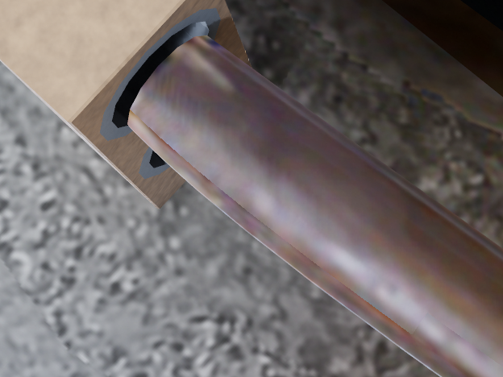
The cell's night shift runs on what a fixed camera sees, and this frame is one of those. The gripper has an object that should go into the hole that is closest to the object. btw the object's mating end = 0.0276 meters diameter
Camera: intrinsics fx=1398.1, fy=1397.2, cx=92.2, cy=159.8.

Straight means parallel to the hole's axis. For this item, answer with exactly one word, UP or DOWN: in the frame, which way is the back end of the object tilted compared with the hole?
UP
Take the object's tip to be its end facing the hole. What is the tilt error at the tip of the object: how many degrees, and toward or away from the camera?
2° away from the camera
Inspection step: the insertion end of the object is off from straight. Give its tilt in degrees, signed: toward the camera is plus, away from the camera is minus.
-2°
